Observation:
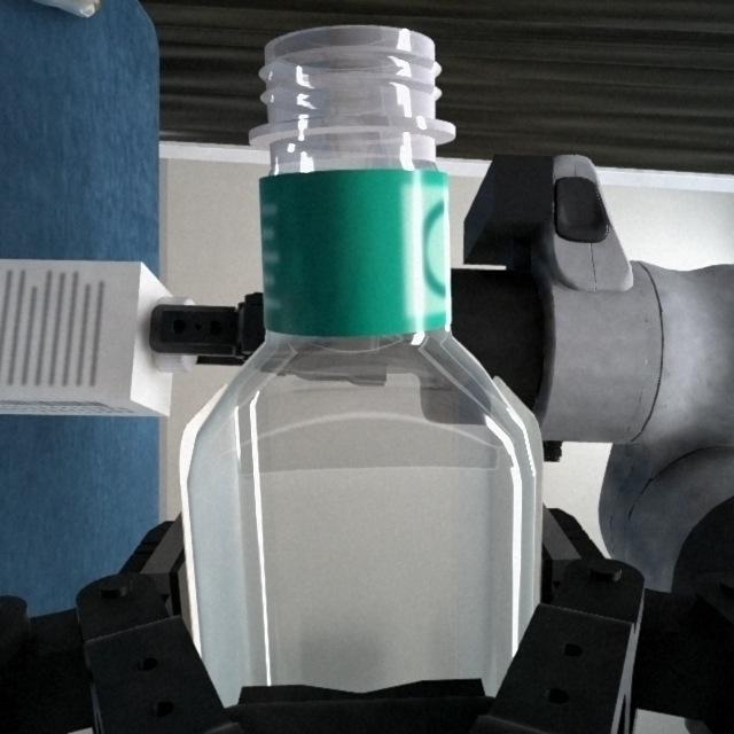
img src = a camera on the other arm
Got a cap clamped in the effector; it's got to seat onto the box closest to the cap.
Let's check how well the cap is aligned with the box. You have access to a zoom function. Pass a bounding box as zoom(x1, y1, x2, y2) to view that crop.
zoom(0, 180, 310, 490)
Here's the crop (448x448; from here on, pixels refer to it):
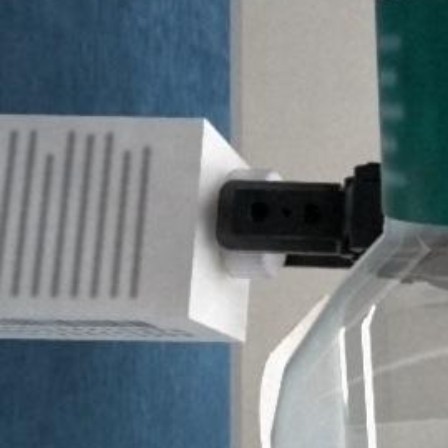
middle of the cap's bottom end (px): (234, 223)
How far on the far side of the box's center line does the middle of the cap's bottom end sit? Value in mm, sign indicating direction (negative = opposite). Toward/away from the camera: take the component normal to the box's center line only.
0.4
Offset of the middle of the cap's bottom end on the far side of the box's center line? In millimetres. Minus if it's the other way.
0.4
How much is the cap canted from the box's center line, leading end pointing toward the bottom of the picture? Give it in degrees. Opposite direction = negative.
0
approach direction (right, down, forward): [-1.00, -0.02, -0.01]
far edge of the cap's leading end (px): (250, 224)
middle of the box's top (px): (226, 238)
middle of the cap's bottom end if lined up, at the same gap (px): (234, 238)
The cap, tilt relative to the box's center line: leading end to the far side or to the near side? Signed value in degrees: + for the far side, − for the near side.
1
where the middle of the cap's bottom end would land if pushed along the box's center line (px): (226, 223)
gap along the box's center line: 2.6 mm
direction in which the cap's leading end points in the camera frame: [-1.00, -0.02, 0.00]
